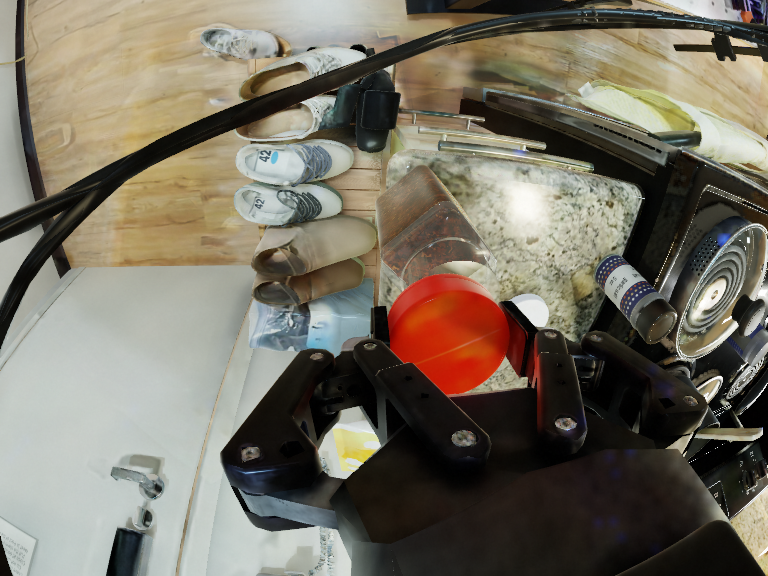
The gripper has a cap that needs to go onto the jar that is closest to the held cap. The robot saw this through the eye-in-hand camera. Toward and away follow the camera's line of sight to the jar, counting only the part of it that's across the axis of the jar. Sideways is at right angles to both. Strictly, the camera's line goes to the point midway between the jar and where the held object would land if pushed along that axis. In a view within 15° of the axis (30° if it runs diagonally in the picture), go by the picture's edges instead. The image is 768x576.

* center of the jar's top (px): (454, 302)
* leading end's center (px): (443, 326)
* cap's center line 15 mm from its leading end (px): (448, 341)
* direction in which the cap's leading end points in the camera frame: [-0.03, -0.37, 0.93]
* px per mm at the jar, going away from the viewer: 1.5
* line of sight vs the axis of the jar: 40°
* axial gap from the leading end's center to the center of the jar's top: 14.0 mm
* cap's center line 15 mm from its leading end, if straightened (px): (449, 347)
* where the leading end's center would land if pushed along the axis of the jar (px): (437, 308)
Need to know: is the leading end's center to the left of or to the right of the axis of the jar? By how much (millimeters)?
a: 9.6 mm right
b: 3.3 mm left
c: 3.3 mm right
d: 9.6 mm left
d
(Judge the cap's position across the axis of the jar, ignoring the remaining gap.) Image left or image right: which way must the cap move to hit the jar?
Image right
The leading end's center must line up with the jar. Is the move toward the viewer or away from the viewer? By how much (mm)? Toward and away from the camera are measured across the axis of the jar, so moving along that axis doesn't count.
0.3 mm toward
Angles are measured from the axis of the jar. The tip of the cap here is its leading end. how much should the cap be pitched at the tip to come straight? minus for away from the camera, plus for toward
+13°
